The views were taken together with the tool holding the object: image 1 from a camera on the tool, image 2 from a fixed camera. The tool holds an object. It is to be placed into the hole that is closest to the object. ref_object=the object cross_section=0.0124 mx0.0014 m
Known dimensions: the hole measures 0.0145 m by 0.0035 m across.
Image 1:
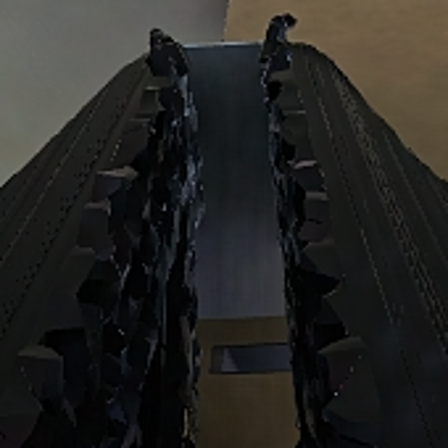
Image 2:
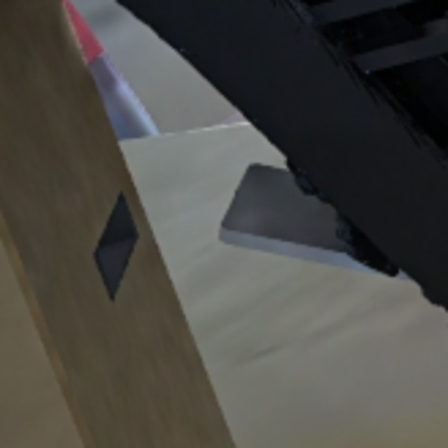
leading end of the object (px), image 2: (232, 200)
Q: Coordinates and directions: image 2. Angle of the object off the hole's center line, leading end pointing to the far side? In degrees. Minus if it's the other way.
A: -3
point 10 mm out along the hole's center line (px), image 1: (264, 313)
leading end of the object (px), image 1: (251, 315)
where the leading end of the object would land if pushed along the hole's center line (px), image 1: (270, 358)
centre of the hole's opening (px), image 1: (283, 357)
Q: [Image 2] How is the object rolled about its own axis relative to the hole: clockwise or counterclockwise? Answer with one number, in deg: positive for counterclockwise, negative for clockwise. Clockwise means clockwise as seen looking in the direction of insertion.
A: 9
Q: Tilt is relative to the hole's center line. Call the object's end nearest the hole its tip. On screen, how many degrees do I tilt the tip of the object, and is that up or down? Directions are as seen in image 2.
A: 30°, down
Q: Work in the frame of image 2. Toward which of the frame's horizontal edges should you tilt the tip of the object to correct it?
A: Toward the bottom edge
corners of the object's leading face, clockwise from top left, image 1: (194, 315), (307, 308), (308, 314), (194, 321)
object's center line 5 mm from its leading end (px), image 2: (291, 213)
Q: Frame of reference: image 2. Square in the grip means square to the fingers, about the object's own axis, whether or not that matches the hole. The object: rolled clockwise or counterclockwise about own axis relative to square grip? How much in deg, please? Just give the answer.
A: 1° counterclockwise
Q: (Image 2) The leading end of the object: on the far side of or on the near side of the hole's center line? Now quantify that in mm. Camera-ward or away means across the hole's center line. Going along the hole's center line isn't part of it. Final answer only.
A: 1 mm to the far side
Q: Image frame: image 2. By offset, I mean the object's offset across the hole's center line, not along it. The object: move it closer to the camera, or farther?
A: Closer
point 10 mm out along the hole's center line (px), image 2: (232, 207)
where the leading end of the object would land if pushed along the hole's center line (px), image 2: (118, 237)
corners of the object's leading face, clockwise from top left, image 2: (248, 160), (245, 175), (215, 243), (218, 227)
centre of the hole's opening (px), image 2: (117, 244)
